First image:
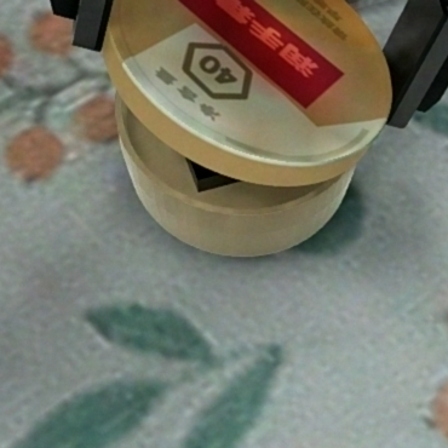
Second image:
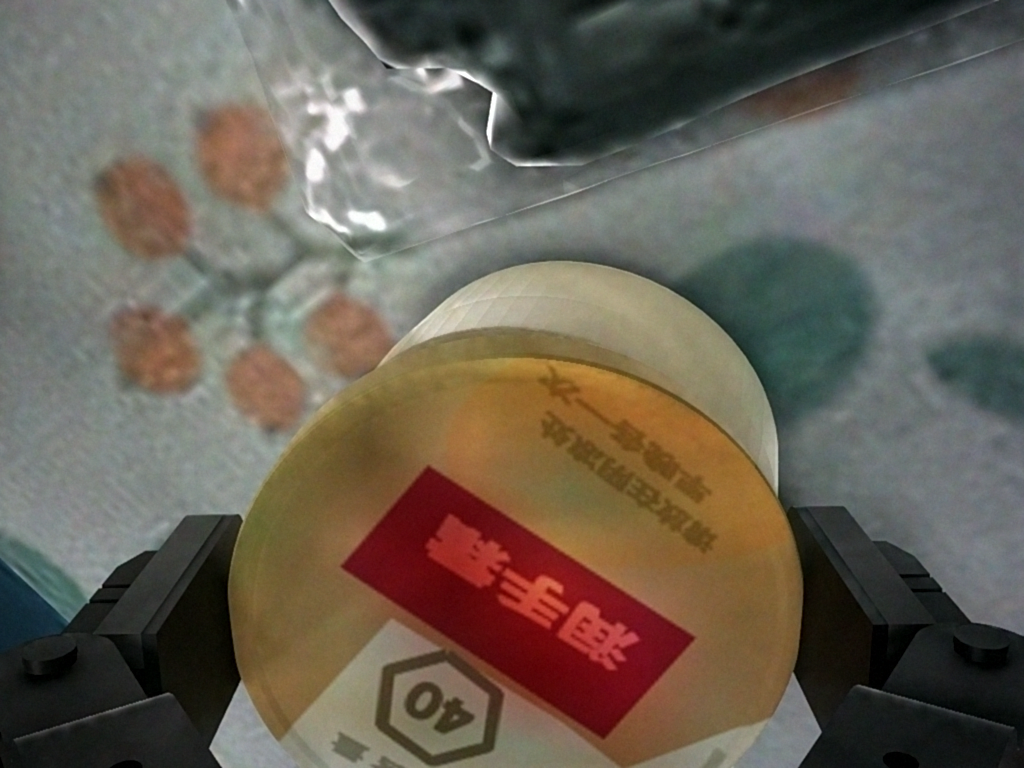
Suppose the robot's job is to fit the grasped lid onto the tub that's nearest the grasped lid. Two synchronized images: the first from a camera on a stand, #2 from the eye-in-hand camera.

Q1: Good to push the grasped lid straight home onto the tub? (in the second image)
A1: Not yet. Tilt the grasped lid's back end 13° left and 14° farther from the camera, pivoting on its leading end. Then slide it straight on.
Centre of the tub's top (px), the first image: (242, 104)
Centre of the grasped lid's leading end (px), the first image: (246, 71)
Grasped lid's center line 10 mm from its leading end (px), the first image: (258, 43)
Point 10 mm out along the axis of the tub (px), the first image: (243, 81)
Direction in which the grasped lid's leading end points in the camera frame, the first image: [-0.39, 0.48, 0.79]
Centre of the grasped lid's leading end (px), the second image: (515, 588)
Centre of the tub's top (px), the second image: (536, 533)
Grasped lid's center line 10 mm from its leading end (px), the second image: (515, 629)
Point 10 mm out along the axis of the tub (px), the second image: (517, 576)
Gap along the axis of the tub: 13 mm
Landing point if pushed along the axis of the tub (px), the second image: (541, 531)
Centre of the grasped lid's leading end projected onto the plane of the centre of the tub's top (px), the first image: (245, 103)

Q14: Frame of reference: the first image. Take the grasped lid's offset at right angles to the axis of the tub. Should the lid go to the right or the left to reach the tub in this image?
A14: The left

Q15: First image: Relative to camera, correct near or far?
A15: Near

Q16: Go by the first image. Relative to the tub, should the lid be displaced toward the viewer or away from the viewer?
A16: Toward the viewer
